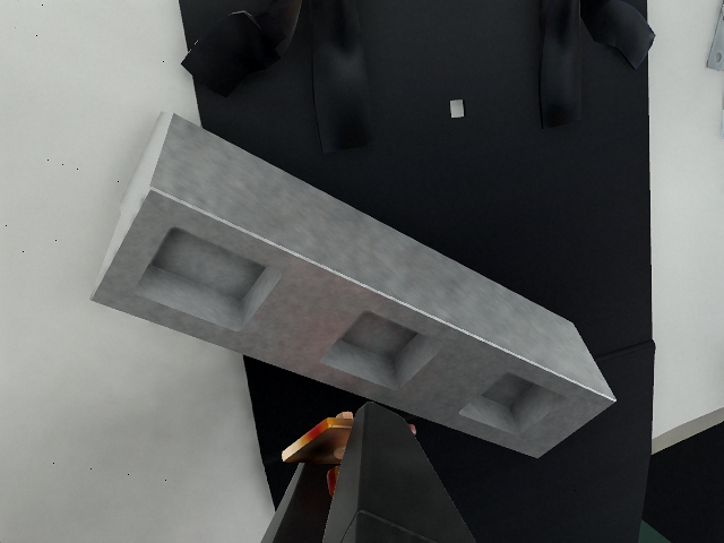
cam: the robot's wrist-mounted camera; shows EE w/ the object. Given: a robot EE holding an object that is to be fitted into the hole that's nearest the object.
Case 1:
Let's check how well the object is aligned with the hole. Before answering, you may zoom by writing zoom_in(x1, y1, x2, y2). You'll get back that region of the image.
zoom_in(110, 133, 520, 543)
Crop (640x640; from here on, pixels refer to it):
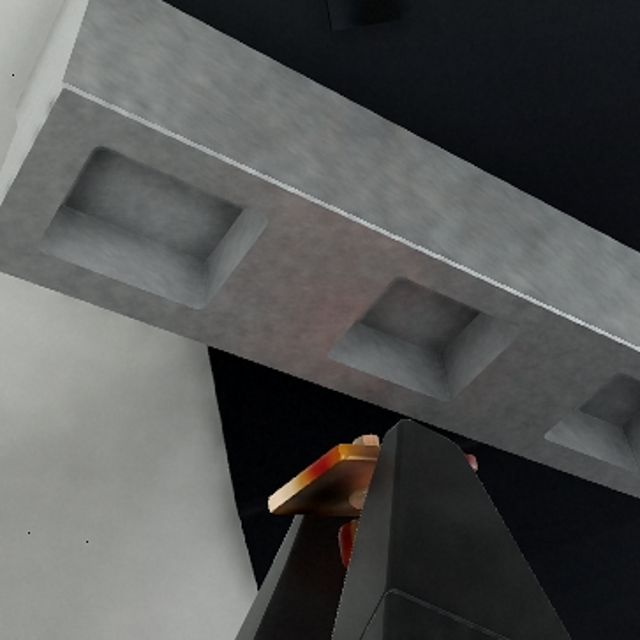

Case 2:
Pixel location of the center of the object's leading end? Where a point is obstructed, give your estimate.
(365, 440)

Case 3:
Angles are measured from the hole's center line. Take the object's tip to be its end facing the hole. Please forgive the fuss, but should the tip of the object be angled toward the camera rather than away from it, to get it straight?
No

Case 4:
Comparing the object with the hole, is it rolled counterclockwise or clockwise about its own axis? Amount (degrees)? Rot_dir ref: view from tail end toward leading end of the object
1° counterclockwise

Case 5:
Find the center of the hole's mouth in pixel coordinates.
(424, 343)

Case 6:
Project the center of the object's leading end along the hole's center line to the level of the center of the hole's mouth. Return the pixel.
(356, 354)

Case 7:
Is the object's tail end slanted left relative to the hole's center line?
no

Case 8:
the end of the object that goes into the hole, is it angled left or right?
left
